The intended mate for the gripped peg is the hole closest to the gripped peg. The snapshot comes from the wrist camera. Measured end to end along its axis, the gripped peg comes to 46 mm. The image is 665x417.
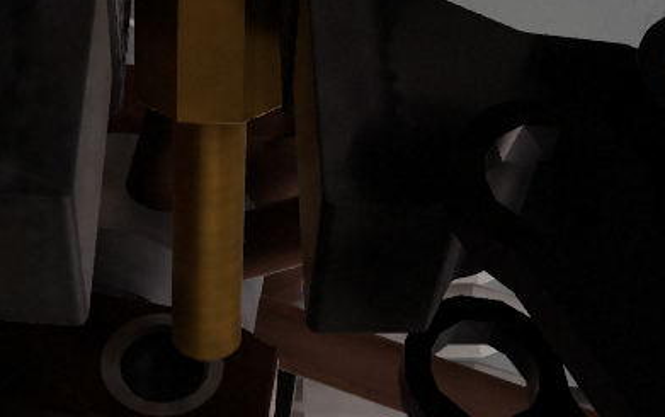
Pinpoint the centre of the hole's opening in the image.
(162, 363)

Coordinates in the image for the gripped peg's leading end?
(206, 347)

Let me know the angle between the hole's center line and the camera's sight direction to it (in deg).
41°

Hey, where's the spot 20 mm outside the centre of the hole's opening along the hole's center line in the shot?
(155, 146)

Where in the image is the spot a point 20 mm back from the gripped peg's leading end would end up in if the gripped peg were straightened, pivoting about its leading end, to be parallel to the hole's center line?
(204, 125)

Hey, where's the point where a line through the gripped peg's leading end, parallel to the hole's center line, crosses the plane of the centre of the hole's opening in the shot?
(206, 366)

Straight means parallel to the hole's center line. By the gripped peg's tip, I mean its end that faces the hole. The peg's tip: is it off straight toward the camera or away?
Toward, by 12°.

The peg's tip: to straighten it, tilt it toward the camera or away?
Away, by 12°.

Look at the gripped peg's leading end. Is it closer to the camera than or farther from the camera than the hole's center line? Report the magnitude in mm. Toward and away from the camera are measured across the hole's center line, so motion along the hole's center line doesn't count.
closer, 0.3 mm

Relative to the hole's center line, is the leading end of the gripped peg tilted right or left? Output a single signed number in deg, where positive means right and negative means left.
-1

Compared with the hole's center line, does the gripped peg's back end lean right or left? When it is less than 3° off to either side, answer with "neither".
neither
